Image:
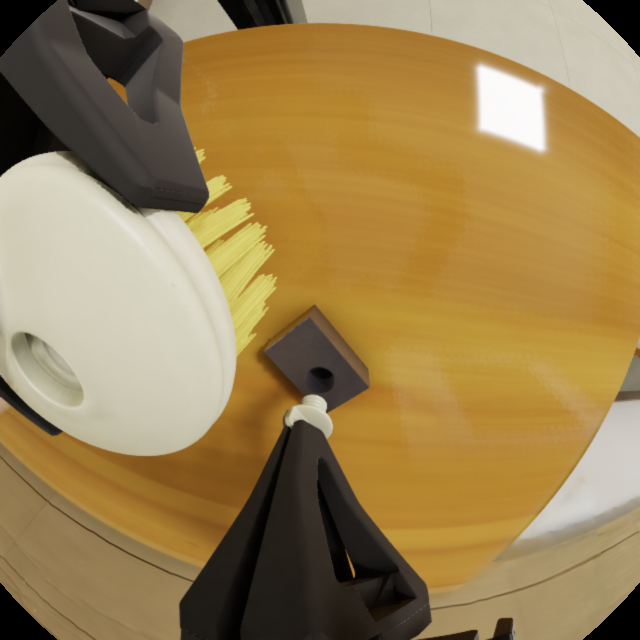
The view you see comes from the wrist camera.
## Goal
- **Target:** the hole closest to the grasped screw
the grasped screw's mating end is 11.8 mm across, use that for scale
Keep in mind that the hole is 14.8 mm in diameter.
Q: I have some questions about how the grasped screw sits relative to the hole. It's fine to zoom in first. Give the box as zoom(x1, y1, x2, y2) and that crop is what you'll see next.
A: zoom(280, 350, 380, 450)
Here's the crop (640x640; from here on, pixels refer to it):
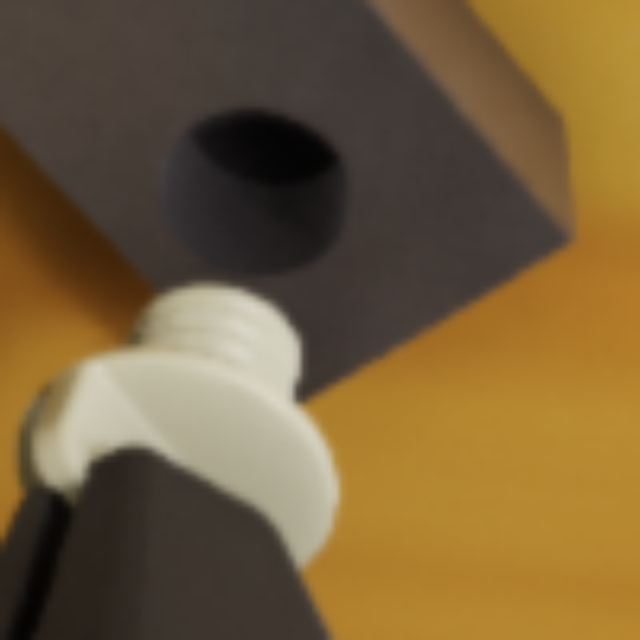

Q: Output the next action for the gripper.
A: Swing the grasped screw's rear end 4° right, pivoting on its leading end. Move the grasped screw 2 mm to the near side. Then push it straight in.
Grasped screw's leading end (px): [220, 342]
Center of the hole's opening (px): [253, 195]
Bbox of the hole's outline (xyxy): [157, 110, 350, 275]
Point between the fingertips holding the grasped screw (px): [150, 492]
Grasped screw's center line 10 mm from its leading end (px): [192, 431]
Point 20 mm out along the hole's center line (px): [222, 347]
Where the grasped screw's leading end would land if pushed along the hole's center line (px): [247, 214]
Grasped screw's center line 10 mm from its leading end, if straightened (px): [202, 431]
